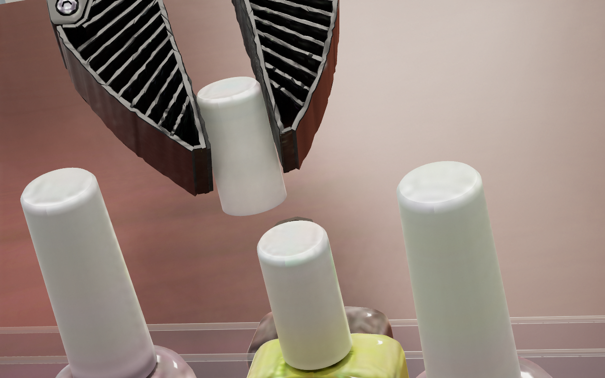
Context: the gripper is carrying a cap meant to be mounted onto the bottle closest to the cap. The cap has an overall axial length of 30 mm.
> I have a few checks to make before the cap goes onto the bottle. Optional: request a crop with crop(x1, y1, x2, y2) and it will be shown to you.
crop(160, 70, 410, 320)
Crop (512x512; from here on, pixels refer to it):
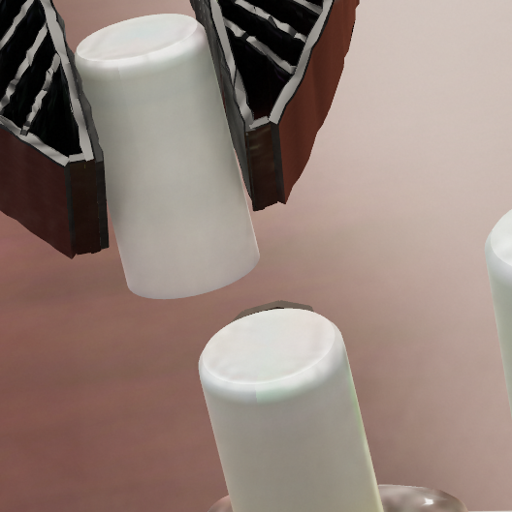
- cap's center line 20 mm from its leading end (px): (156, 115)
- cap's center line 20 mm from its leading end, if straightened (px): (157, 125)
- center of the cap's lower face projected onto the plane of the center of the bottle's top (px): (213, 348)

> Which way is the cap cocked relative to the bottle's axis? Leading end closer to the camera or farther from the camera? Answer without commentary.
closer

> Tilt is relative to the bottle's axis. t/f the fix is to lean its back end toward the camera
true
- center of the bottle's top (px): (269, 327)

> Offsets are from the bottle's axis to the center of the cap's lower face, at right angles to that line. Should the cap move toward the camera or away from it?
away

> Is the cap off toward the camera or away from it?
toward

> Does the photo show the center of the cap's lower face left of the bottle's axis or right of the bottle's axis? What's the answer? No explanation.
left
